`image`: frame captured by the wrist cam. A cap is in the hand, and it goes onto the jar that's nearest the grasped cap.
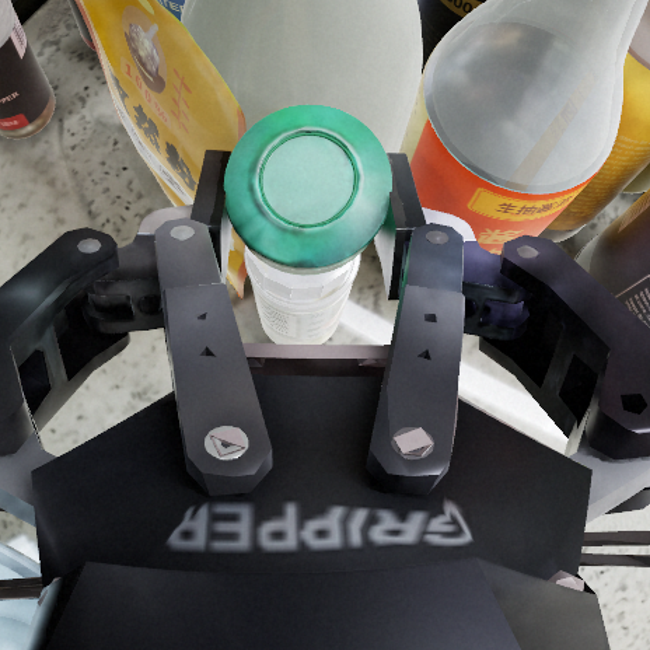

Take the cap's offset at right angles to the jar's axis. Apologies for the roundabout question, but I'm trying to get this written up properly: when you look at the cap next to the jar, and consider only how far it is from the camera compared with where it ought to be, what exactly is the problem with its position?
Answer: It's too close to the camera

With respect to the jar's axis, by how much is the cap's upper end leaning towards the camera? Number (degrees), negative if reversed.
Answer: 7

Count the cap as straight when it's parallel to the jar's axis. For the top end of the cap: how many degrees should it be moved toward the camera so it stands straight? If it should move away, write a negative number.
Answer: -7°

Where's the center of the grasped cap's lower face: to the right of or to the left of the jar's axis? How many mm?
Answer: Right, 0.5 mm

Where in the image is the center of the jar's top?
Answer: [302, 233]

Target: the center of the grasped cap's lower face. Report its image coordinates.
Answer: [308, 199]

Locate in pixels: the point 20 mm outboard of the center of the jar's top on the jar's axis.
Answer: [305, 209]

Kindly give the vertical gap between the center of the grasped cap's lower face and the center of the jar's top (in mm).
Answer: 31.6 mm

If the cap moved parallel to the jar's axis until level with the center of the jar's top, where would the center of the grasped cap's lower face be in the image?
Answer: [303, 239]

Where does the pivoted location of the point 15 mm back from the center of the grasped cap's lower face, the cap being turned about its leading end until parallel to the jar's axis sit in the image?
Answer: [310, 175]
